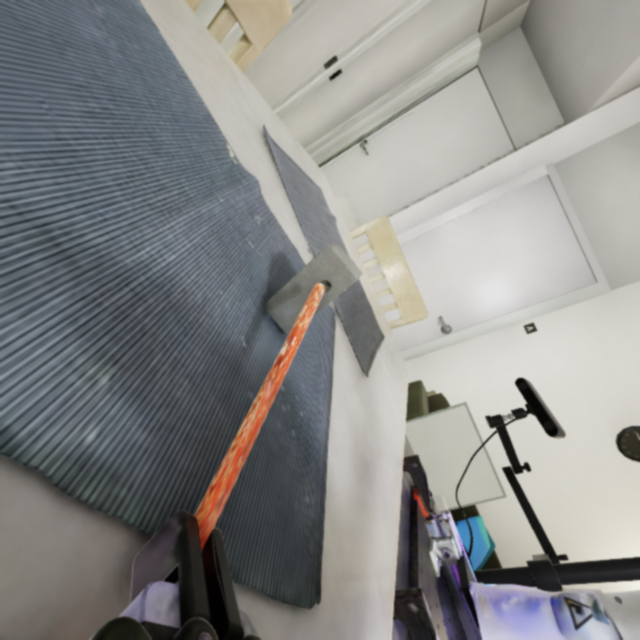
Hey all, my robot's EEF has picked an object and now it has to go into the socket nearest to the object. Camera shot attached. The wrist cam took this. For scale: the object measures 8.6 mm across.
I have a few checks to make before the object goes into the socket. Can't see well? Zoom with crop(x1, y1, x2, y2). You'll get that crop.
crop(280, 270, 380, 370)
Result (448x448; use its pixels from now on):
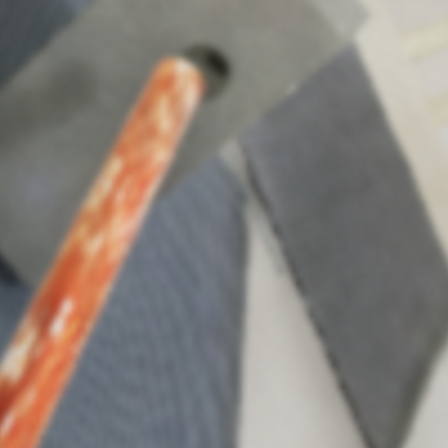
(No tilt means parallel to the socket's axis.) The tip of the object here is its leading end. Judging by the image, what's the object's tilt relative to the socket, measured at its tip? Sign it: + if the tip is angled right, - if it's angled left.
4°
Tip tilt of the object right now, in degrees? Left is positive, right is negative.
-4°
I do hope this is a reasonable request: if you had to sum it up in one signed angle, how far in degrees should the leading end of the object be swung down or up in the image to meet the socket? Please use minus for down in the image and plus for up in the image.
-25°
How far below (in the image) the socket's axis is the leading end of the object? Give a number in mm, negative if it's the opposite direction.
-2.9
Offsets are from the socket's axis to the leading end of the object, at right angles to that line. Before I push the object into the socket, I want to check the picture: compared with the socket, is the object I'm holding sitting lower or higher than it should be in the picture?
higher
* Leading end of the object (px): (179, 79)
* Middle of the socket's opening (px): (201, 73)
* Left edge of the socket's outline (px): (173, 71)
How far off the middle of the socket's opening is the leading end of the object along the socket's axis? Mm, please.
Hard to tell from this far: about 13 to 37 mm. A closer look would settle it.
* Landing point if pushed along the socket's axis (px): (208, 57)
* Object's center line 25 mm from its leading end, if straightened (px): (139, 108)
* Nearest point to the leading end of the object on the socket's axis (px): (171, 96)
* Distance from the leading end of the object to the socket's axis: 3.2 mm
